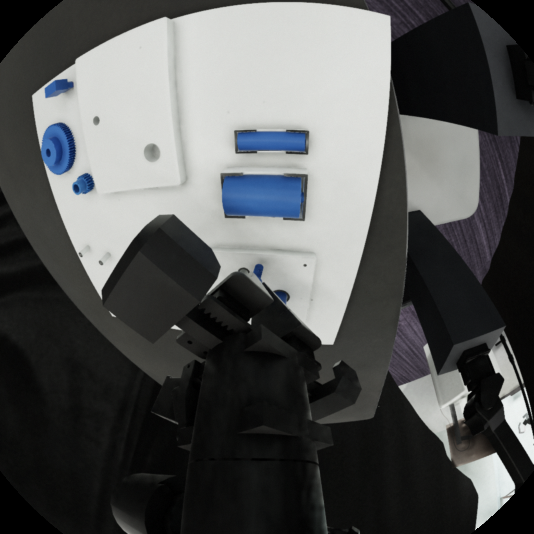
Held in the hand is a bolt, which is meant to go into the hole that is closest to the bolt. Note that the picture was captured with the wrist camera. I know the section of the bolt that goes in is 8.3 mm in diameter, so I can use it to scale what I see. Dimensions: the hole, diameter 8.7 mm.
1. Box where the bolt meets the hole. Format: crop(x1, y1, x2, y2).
crop(220, 210, 320, 310)
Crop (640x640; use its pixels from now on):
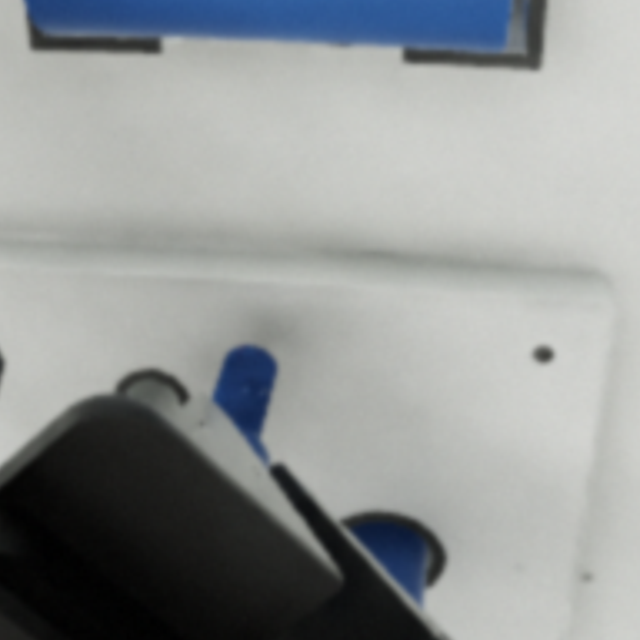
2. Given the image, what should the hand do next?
Shift the bolt 13 mm to the left and 17 mm further from the camera. Then guide it straight in.
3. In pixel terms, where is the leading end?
(250, 366)
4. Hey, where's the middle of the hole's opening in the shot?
(152, 401)
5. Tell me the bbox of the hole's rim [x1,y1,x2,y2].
[126, 379, 179, 421]
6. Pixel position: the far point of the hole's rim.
(147, 421)
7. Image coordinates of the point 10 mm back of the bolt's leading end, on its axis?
(238, 409)
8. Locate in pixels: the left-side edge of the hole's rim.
(126, 393)
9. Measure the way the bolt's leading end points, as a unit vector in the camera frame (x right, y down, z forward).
[0.15, -0.62, 0.77]
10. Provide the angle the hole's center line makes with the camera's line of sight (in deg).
42
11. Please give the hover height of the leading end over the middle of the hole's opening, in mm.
6
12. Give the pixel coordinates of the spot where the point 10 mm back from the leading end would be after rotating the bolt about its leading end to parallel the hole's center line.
(240, 408)
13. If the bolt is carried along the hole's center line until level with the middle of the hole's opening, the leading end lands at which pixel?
(256, 342)
